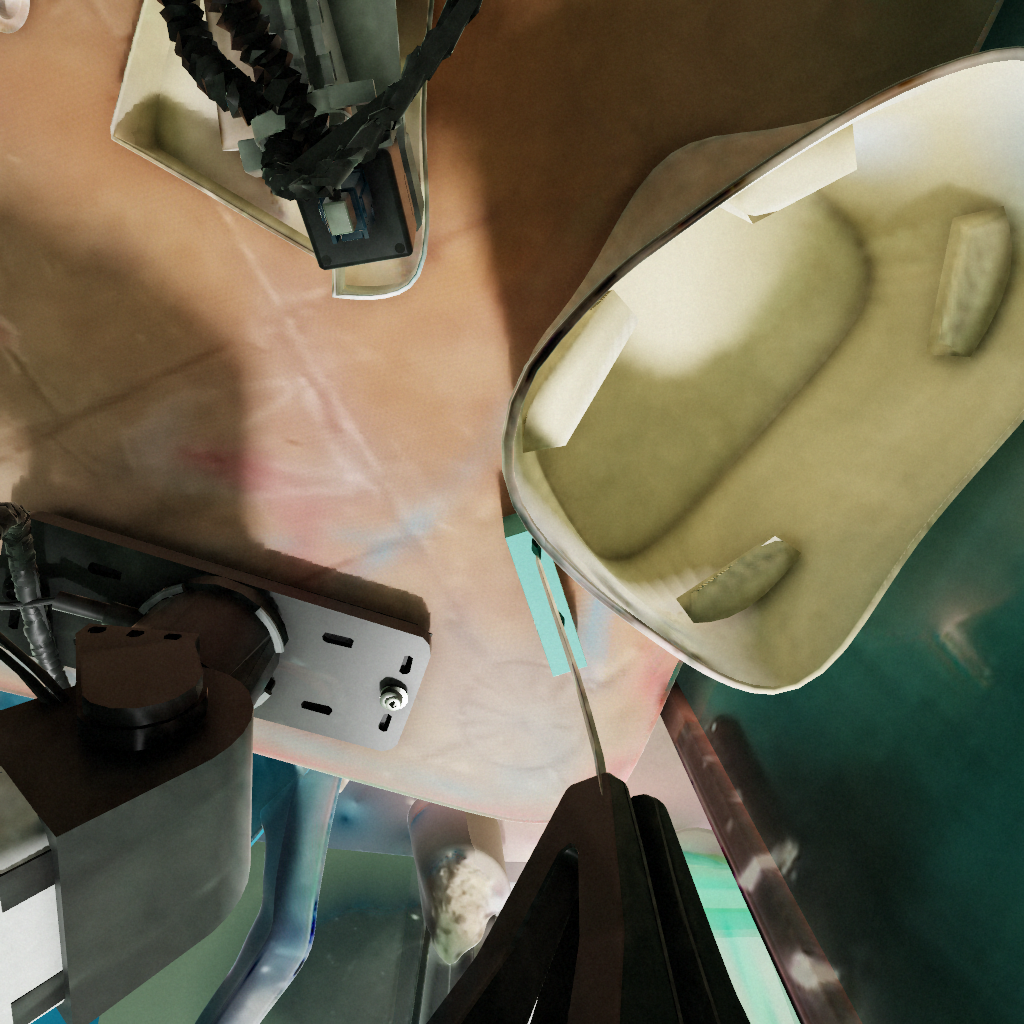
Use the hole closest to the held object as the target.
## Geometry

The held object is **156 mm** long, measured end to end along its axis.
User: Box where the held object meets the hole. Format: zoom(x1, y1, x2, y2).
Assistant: zoom(480, 510, 590, 620)
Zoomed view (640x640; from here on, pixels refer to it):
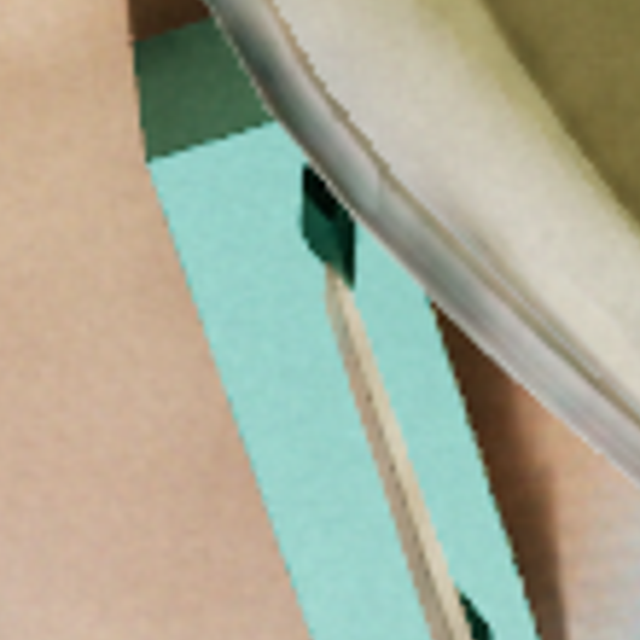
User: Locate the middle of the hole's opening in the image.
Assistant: [328, 226]
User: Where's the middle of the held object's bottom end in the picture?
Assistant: [337, 297]
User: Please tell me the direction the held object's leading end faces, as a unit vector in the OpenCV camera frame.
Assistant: [-0.06, -0.26, 0.96]
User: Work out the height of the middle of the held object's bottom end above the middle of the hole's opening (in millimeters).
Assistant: 27.1 mm
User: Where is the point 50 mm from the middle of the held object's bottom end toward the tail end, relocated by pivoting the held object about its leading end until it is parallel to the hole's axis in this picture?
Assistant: [416, 615]
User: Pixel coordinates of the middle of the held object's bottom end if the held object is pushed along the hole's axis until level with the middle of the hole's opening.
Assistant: [306, 171]
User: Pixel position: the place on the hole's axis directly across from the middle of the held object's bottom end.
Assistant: [362, 358]
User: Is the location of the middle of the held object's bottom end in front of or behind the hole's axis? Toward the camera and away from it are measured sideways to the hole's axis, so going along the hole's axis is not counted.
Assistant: In front
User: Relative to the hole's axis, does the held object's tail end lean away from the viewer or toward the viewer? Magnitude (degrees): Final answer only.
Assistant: Toward, 1°
